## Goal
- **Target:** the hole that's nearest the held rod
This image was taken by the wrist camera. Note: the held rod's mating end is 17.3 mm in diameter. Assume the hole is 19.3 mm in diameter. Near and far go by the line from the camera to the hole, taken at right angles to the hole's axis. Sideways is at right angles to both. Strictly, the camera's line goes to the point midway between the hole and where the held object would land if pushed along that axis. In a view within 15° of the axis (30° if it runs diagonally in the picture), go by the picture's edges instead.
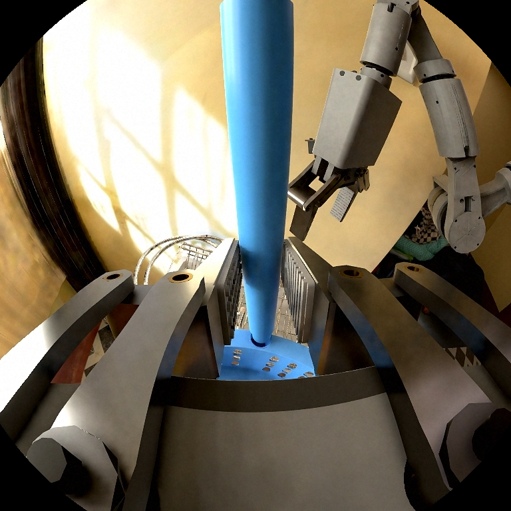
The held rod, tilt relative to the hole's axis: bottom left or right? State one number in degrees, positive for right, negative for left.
10

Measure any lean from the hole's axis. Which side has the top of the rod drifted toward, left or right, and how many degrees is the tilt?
Left, 10°

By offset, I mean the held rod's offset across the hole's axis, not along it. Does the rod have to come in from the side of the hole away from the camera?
Yes

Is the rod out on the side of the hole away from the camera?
Yes
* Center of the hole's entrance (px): (260, 337)
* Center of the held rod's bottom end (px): (261, 334)
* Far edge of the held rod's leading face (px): (265, 327)
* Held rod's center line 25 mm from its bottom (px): (261, 323)
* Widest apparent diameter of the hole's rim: 21 px
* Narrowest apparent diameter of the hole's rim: 19 px
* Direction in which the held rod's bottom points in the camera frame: [0.03, 0.69, 0.72]
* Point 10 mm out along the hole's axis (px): (262, 333)
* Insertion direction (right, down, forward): [-0.15, 0.66, 0.73]
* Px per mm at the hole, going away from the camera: 1.0

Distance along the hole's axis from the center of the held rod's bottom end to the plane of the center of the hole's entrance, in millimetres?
Unclear at this size: about 0 to 7 mm. A closer look would help.
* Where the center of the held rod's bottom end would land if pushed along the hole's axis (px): (261, 335)
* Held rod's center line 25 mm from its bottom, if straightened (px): (267, 324)
